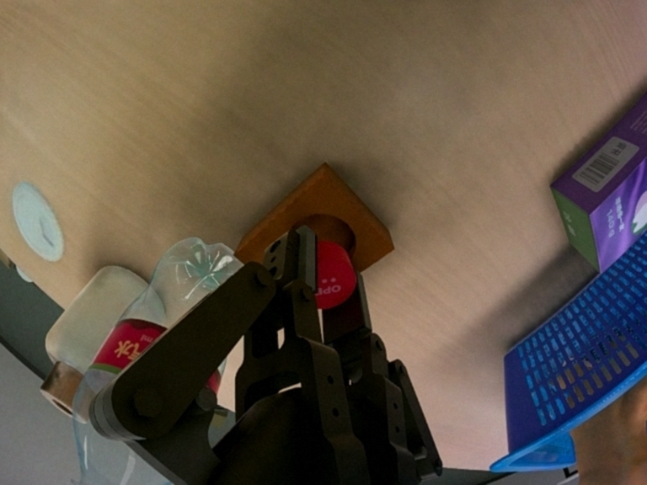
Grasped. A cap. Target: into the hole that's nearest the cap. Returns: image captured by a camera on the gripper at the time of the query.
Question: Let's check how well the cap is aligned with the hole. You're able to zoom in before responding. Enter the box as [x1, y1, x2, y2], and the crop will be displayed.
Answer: [250, 180, 390, 320]
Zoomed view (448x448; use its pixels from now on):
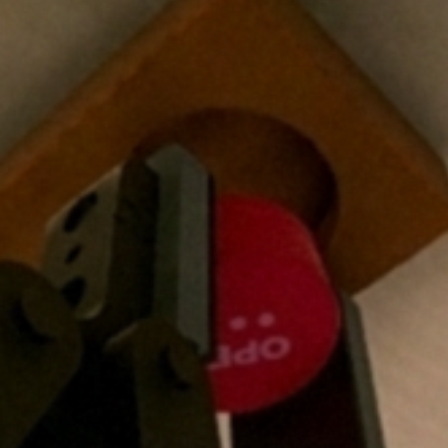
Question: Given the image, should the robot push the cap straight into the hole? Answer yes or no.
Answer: No. Swing the cap's tail end 13° left, pivoting on its leading end. Move the cap 5.2 mm towards the camera. Then slide it straight in.
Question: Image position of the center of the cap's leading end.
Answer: (222, 279)
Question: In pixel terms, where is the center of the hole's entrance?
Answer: (227, 208)
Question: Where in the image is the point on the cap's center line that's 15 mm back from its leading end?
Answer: (242, 342)
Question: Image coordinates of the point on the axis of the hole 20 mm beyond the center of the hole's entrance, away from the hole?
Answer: (220, 286)
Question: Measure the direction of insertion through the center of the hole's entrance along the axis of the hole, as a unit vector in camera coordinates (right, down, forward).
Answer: [0.04, -0.52, 0.85]
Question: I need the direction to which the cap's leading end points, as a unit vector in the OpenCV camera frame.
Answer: [-0.19, -0.51, 0.84]
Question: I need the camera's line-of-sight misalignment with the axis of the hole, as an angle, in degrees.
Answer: 32°
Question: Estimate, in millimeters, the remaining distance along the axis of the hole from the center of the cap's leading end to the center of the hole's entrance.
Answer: 11.3 mm
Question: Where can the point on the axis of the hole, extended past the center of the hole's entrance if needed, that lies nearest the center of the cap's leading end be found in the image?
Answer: (223, 250)
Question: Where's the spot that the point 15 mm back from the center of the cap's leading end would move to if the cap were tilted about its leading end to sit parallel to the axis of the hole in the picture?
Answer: (217, 344)
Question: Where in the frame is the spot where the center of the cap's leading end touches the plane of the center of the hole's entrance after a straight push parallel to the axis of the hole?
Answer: (226, 236)
